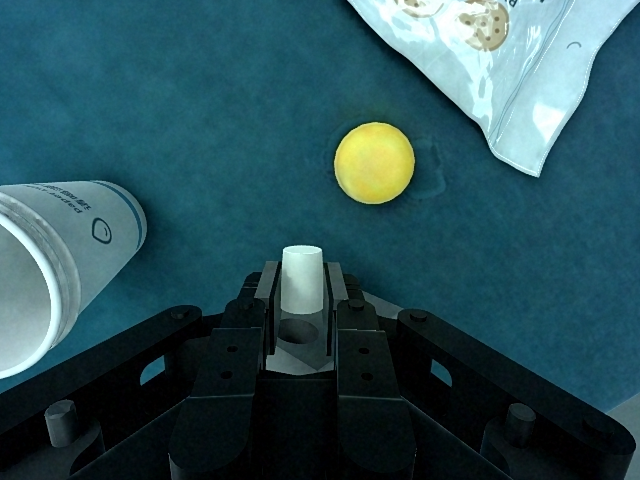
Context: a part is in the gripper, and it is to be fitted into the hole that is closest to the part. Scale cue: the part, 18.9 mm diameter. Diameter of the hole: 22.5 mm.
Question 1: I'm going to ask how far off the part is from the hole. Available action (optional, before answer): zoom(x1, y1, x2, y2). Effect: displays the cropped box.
zoom(190, 220, 390, 420)
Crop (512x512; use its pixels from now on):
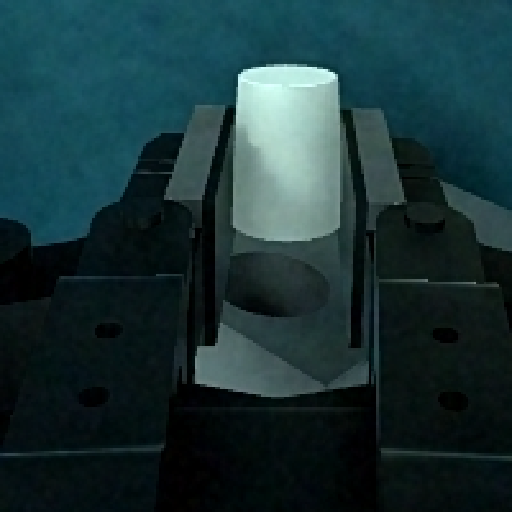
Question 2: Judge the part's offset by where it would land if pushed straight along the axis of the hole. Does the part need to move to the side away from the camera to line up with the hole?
Yes
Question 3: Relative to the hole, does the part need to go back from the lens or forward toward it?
Back from the lens, 15.3 mm.
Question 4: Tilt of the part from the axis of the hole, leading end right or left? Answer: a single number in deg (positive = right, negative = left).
+8.7
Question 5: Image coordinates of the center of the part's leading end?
(286, 219)
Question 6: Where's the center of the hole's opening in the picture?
(271, 283)
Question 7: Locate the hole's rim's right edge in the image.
(330, 293)
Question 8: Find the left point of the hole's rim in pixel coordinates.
(211, 273)
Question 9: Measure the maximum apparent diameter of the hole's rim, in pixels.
121 px
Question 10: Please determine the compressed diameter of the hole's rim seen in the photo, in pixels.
63 px
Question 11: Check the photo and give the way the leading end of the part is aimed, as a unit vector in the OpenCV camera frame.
[-0.02, 0.98, 0.19]
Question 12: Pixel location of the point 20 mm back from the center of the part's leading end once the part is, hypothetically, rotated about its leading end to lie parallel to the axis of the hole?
(306, 106)
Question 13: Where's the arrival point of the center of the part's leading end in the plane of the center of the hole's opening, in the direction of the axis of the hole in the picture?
(267, 330)
